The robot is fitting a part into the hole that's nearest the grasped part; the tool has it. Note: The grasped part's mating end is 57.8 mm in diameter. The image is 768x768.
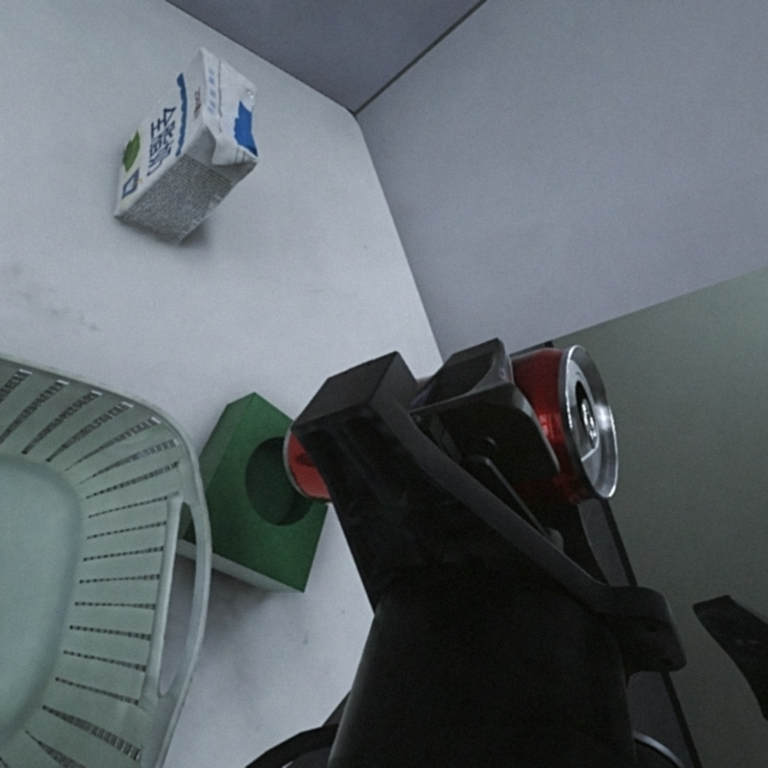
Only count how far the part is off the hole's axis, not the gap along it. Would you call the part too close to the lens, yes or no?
Yes

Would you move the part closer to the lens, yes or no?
No

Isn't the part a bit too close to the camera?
Yes

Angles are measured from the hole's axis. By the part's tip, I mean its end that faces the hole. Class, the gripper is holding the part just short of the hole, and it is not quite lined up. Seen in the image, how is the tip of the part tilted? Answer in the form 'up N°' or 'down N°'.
up 6°

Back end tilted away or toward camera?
toward

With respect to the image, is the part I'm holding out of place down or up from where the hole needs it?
up

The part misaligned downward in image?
No
